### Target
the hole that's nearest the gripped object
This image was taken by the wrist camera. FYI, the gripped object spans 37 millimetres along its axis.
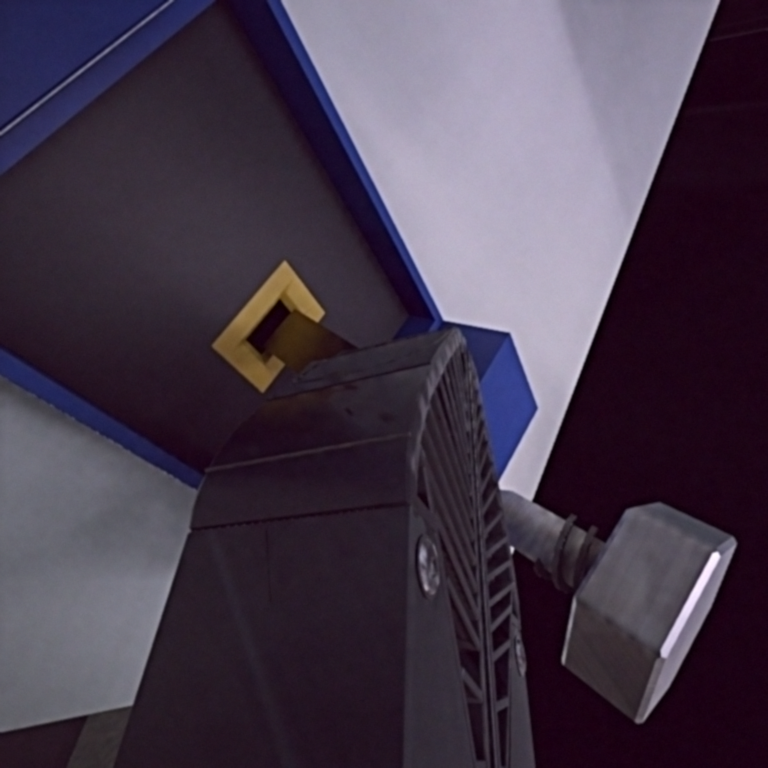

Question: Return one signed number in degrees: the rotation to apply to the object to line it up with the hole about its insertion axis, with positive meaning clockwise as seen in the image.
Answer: 6

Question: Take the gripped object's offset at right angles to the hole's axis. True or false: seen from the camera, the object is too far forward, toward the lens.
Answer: False

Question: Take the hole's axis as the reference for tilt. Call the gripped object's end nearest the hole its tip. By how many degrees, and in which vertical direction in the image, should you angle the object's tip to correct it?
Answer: 11° down

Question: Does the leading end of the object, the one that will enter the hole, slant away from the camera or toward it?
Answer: away

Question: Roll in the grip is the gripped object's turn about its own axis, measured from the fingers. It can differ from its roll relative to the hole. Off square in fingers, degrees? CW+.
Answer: -8°

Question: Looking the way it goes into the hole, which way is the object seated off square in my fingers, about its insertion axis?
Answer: Counterclockwise

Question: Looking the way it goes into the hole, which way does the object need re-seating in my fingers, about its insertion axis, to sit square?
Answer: Clockwise
